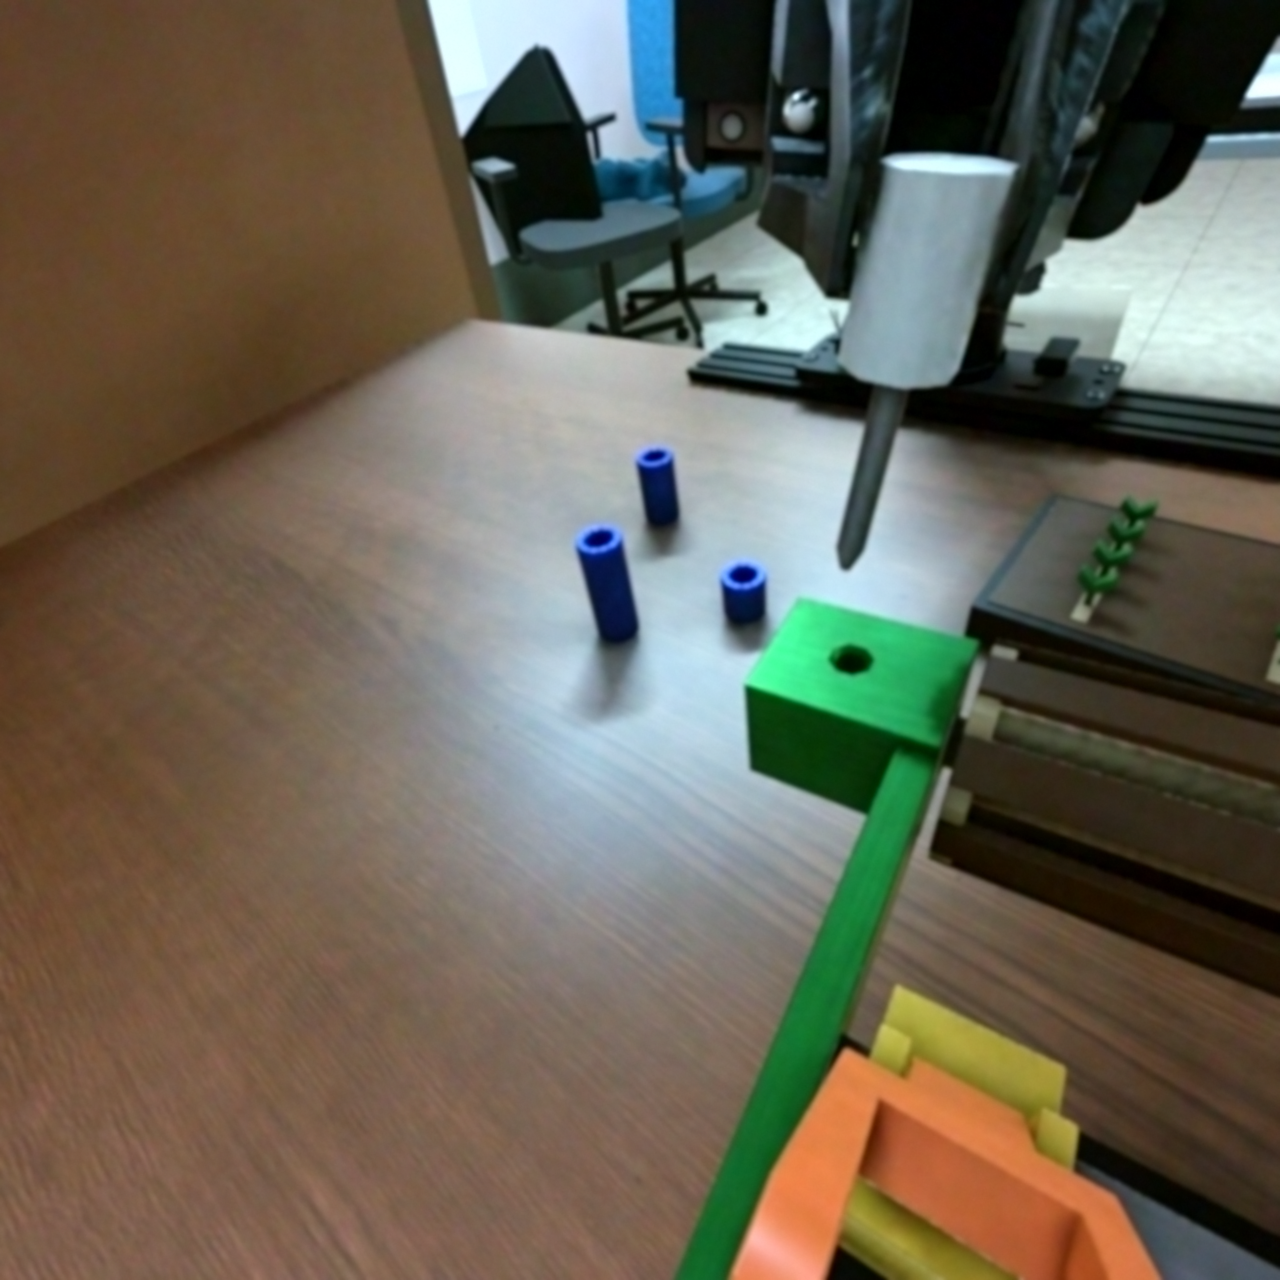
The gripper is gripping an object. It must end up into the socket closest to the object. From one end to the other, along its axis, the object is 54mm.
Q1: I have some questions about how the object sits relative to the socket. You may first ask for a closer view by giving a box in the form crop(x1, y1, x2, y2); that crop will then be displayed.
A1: crop(620, 290, 1130, 800)
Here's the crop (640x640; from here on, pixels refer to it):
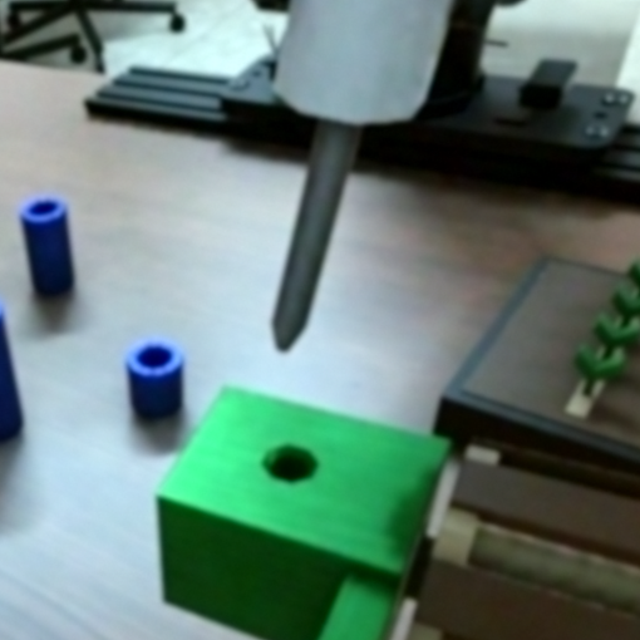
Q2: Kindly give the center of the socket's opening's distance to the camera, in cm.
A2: 13.7 cm
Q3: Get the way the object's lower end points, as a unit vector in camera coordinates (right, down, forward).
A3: [-0.01, 0.75, 0.66]
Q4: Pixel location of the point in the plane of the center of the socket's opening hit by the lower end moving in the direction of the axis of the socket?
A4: [272, 490]
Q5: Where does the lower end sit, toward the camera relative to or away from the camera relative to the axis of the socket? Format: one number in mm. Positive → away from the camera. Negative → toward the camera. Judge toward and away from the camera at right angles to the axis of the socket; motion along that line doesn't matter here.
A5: -5.8
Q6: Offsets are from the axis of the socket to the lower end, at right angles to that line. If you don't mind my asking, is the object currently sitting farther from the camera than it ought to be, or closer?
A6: closer
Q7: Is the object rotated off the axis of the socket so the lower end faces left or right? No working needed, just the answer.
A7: Left
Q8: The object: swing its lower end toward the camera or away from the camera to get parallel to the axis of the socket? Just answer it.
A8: Away
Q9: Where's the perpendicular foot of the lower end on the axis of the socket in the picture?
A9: [302, 324]
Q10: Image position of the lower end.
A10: [282, 350]
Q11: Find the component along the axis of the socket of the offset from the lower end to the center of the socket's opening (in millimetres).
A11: 26.2 mm
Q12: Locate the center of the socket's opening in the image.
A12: [289, 463]
